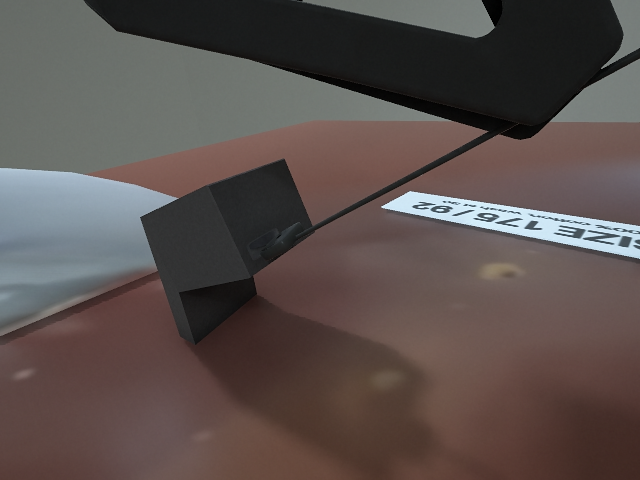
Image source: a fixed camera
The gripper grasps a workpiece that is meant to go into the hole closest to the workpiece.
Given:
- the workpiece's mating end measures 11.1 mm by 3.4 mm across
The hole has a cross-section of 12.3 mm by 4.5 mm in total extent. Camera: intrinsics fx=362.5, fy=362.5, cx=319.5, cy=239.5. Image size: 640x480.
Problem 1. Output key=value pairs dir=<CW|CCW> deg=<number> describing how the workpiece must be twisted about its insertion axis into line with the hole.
dir=CW deg=10
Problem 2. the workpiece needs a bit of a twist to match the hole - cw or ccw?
cw
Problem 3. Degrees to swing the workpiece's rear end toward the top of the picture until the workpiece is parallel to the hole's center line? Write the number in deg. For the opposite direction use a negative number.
-9
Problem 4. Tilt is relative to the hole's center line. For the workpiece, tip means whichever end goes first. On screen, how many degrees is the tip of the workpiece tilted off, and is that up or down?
9°, down
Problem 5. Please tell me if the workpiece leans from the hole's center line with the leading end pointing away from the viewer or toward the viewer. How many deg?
away, 5°
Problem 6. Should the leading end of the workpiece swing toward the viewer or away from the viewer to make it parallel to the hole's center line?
toward
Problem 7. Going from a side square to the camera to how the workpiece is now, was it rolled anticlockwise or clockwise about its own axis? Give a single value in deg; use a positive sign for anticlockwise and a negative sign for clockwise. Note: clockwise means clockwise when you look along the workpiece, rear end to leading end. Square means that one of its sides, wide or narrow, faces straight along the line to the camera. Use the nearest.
13
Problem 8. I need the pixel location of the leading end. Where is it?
(270, 248)
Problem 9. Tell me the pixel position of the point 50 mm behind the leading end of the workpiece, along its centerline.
(421, 166)
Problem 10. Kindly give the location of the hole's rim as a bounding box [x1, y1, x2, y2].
[248, 228, 280, 259]
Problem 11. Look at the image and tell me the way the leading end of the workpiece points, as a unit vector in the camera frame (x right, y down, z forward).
[-0.67, 0.33, 0.66]
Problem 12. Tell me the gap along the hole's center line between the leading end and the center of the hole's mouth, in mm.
2 mm
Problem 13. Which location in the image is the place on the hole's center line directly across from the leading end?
(268, 242)
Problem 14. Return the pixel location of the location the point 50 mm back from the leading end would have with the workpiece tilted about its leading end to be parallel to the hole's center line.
(442, 203)
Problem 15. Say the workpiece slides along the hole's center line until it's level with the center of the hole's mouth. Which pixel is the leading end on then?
(266, 248)
